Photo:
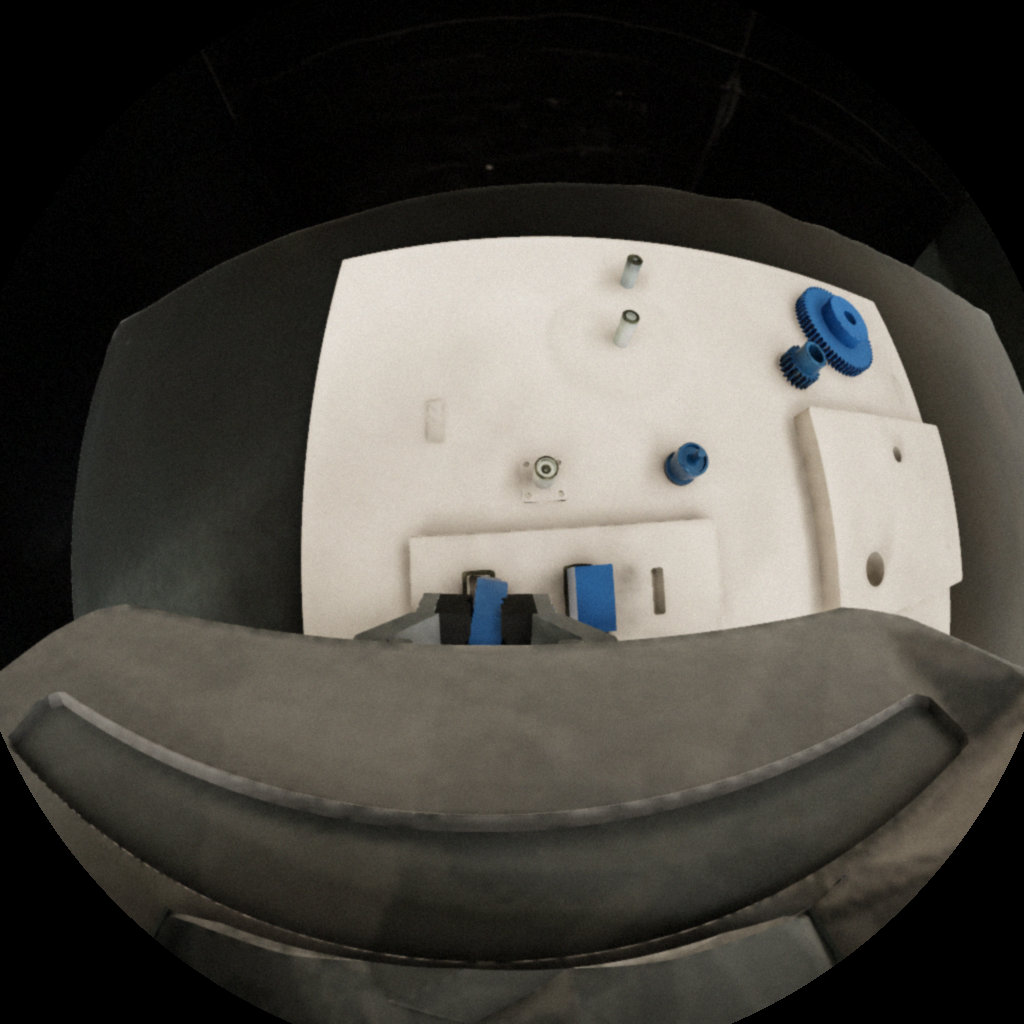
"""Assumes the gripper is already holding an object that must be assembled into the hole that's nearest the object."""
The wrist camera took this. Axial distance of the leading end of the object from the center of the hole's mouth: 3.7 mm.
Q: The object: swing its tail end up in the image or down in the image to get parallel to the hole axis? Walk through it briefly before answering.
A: Leading end at (487, 603)
20 mm back along its center line: (486, 623)
If it were straight, that would be at (482, 607)
The difference has a component of 16.8 px down in the image
At about 3.43 px/mm, that's 16.8 / 3.43 = 4.9 mm
Its tail end leans asin(4.9 / 20) = 14° that way, so its leading end points up in the image
So: up
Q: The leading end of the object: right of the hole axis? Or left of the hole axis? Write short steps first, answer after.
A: Leading end at (487, 603), hole at (479, 604)
Gap along the axis ≈ 3.7 mm
Pushed straight in, it lands at (487, 602)
Its miss has a component of 8.0 px right
Scale that way ≈ 2.86 px/mm
Offset = 8.0 / 2.86 = 2.8 mm
So: right
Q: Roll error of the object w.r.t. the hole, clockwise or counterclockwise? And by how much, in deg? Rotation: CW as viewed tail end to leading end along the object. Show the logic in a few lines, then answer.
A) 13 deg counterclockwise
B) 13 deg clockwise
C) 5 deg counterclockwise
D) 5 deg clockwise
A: Across its leading end, its midline runs from (477, 601) to (496, 604)
Matched to the hole, that would run from (477, 603) to (496, 602)
So it's rolled about 13° clockwise
So: B
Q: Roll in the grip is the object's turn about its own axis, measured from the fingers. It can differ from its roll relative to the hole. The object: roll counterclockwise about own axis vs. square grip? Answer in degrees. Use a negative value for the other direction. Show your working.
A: Across its leading end, its midline runs from (477, 601) to (496, 604)
Square in the fingers, that would run from (477, 603) to (496, 603)
So it's rolled about 9° clockwise
So: -9
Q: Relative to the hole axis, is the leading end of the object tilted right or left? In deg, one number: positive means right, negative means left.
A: -4
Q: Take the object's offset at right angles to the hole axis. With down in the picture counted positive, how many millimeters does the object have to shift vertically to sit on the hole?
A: 0.6 mm
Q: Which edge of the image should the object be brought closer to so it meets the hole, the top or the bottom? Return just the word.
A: bottom
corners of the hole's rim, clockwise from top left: (466, 575), (490, 574), (493, 632), (469, 633)
